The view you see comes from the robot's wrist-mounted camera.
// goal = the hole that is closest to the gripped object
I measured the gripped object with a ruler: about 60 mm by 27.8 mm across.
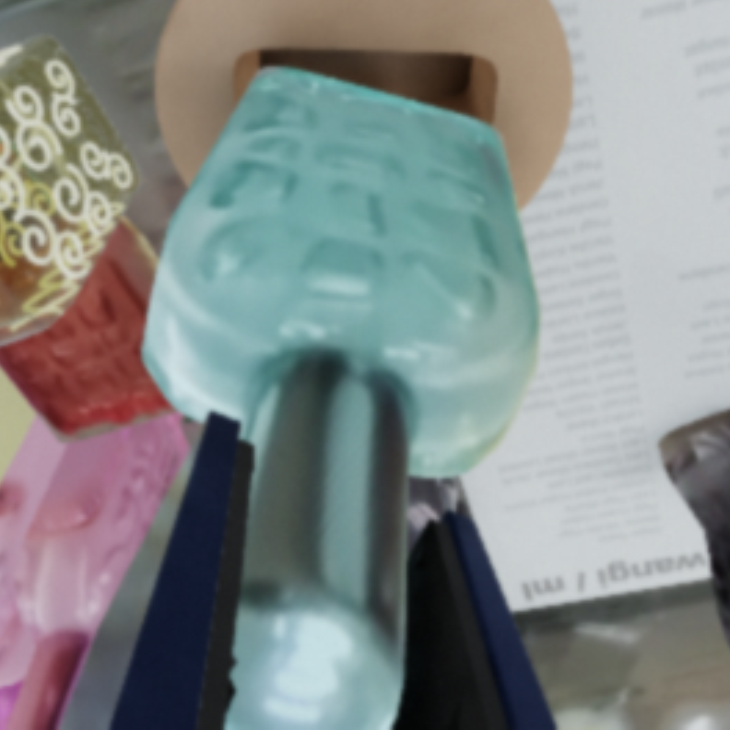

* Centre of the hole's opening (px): (365, 109)
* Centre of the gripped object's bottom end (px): (369, 140)
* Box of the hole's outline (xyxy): [231, 46, 501, 167]
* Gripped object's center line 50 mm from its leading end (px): (348, 280)
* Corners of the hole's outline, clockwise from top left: (231, 46), (501, 54), (488, 167), (237, 161)
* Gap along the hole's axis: 5.6 mm
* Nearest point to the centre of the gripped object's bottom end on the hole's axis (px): (364, 120)
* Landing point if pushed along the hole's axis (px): (370, 129)
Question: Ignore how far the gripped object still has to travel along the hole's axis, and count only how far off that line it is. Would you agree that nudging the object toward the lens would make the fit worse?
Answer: No
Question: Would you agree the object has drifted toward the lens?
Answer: No
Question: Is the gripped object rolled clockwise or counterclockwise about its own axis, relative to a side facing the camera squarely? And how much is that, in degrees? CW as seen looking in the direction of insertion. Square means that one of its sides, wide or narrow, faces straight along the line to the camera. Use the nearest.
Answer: Clockwise, 8°
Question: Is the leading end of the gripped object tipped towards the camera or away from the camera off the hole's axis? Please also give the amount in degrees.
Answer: Away, 1°
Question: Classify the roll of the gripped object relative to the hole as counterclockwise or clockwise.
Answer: Clockwise
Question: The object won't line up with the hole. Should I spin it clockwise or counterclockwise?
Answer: Spin it 14° counterclockwise.
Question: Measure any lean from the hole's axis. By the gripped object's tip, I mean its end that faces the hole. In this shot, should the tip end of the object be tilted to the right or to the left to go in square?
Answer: It should be tilted to the left.
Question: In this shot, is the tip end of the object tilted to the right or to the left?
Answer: It's tilted to the right.
